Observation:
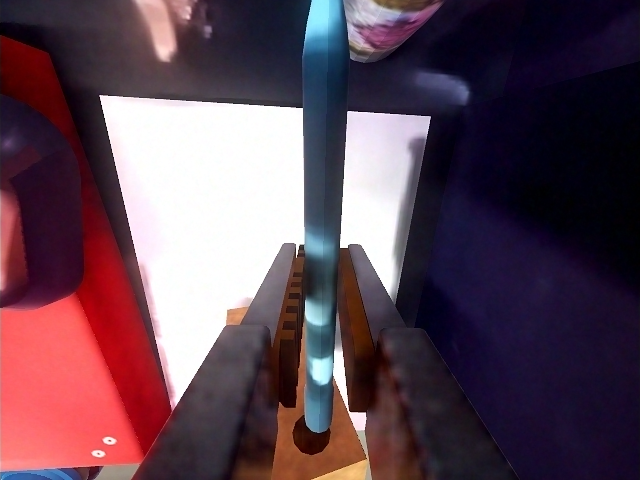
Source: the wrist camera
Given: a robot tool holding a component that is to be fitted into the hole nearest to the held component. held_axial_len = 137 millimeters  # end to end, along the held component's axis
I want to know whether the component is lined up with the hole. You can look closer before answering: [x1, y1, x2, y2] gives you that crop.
[200, 280, 400, 480]
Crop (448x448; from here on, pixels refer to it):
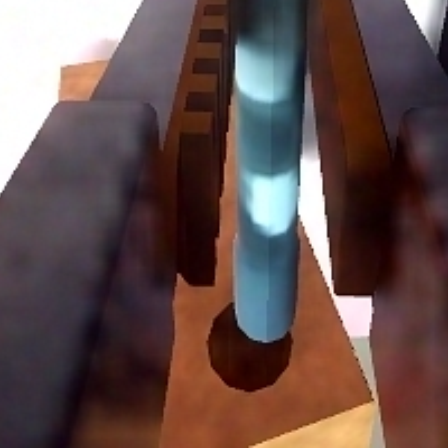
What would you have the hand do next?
Swing the component's rear end 3° to the far side, pivoting on its leading end. Move the component 2.7 mm left and 2.3 mm to the far side. Then push it straight in.
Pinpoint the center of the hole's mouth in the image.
[249, 341]
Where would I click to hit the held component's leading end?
[265, 312]
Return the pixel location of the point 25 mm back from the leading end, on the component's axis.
[267, 217]
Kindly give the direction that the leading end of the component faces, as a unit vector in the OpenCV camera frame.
[-0.02, 0.92, 0.40]
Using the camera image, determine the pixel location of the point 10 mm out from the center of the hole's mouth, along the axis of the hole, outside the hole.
[251, 306]
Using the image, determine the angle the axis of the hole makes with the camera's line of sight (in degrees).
31
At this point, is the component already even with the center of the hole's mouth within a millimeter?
no
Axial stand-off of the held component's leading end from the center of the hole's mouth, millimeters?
12.1 mm
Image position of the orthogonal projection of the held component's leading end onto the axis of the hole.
[251, 298]
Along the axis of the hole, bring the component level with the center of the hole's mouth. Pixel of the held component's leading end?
[263, 355]
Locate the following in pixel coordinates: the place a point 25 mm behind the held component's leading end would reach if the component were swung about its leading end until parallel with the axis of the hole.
[270, 210]
